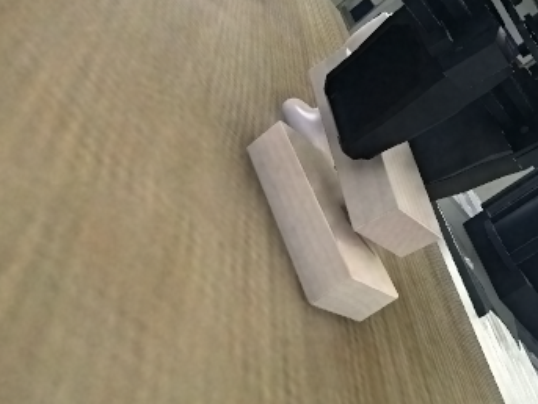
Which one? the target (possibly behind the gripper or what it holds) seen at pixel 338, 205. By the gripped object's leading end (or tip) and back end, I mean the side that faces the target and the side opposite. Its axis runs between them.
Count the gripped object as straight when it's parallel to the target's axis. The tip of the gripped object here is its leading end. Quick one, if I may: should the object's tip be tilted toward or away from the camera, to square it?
Toward
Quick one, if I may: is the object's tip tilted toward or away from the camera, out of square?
Away
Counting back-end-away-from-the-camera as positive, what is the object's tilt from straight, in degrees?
-6 degrees
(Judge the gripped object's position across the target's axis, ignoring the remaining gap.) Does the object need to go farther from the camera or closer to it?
Closer to the camera, by 5.4 mm.
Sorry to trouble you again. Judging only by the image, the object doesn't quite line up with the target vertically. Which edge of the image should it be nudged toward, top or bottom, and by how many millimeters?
Bottom, 8.2 mm
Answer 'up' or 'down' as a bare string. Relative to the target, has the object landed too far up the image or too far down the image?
up
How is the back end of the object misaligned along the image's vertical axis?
Tilted down
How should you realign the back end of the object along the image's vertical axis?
Tilt it up
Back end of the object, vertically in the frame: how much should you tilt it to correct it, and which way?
7°, up
